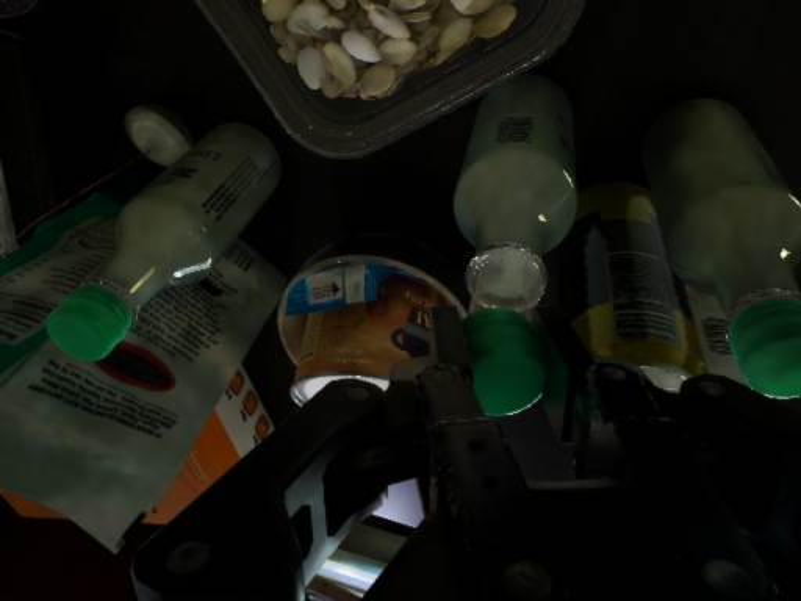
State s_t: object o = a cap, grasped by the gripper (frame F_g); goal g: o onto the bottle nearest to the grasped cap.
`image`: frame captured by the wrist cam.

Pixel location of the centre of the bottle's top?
(502, 310)
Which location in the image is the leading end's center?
(491, 342)
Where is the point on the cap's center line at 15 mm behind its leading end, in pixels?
(500, 376)
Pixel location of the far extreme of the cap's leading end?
(488, 374)
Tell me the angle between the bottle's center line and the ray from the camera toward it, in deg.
38 degrees
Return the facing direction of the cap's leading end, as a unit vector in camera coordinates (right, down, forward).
[-0.03, -0.56, 0.83]
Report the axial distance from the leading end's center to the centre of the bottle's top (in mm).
14.1 mm
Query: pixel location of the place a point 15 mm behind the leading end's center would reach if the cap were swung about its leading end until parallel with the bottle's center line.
(487, 378)
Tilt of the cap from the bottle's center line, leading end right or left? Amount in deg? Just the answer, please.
left, 13 degrees
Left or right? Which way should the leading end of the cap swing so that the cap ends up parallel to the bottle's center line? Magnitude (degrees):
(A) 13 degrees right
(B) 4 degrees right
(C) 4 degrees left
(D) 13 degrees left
A
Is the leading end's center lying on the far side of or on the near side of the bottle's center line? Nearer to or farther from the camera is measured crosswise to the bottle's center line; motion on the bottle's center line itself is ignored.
far side
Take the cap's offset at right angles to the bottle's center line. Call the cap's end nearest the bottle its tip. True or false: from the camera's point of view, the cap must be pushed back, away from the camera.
False
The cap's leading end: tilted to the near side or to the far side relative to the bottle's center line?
far side
